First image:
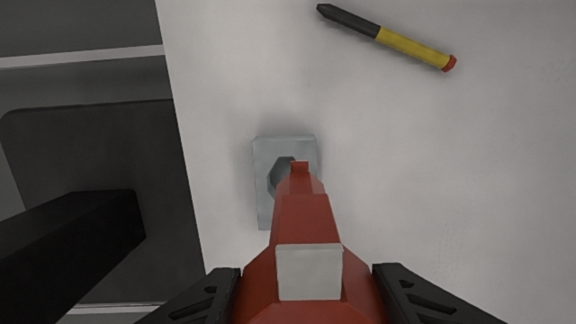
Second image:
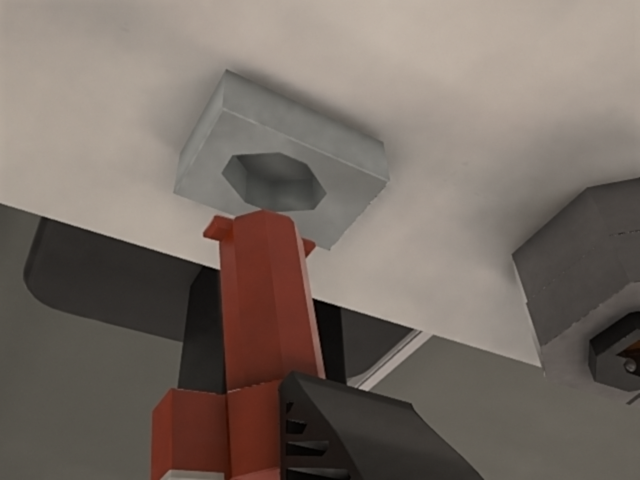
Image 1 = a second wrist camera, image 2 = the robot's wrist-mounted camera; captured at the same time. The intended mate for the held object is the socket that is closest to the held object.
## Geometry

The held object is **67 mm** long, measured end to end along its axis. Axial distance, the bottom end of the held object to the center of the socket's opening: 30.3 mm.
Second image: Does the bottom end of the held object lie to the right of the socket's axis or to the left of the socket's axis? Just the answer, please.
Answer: left
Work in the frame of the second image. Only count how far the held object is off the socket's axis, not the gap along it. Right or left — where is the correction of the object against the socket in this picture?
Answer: Right
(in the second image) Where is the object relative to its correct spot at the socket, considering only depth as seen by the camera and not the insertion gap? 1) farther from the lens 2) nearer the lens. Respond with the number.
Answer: 2
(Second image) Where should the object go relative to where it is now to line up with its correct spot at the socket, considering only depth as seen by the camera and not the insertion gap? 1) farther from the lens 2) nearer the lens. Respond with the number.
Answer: 1
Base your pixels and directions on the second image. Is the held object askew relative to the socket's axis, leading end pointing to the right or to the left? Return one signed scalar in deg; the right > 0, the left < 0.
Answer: -6
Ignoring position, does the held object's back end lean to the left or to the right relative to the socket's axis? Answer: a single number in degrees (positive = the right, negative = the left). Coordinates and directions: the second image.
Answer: 6
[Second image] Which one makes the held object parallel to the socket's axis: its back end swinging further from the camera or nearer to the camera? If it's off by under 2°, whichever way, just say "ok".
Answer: nearer
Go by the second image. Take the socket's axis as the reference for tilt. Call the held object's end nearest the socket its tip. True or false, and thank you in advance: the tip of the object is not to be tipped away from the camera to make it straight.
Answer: False
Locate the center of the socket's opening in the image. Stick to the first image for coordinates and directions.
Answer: (286, 183)
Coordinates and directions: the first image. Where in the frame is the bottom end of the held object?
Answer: (299, 189)
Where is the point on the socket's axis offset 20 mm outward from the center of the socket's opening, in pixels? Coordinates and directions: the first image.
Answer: (285, 197)
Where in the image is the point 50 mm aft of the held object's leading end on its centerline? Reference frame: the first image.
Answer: (305, 284)
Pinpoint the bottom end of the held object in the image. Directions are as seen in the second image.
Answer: (260, 233)
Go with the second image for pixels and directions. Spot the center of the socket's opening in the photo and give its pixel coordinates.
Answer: (275, 183)
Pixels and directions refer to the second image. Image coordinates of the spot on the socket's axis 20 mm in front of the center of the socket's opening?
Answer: (274, 231)
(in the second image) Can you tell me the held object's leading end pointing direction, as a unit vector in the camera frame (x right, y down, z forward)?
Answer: [-0.14, -0.76, 0.63]
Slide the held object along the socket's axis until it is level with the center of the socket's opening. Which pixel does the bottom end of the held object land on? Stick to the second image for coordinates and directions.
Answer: (262, 158)
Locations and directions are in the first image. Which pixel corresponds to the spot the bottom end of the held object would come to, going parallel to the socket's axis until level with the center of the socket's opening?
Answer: (298, 170)
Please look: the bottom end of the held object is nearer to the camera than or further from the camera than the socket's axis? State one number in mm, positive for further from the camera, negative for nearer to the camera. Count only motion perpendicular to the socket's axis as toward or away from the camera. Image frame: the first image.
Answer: -8.2
